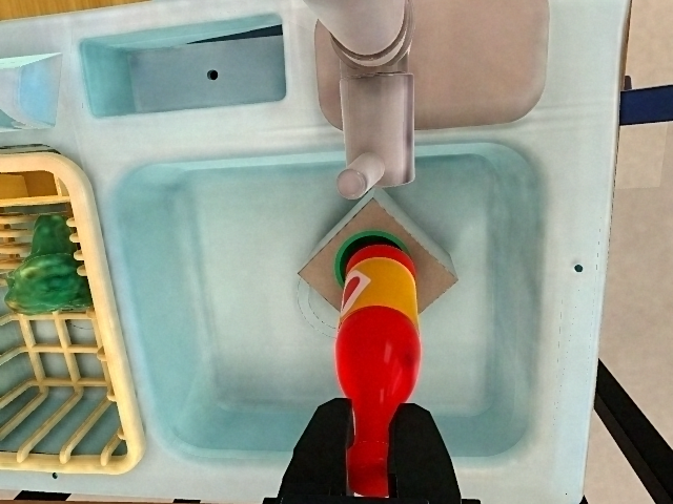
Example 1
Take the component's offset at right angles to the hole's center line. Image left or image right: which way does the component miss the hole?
Image right

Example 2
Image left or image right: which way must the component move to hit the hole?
Image left

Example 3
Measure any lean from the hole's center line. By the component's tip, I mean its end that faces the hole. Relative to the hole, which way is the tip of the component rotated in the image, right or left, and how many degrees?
Left, 3 degrees

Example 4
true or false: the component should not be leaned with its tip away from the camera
false

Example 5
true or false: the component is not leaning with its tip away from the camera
true
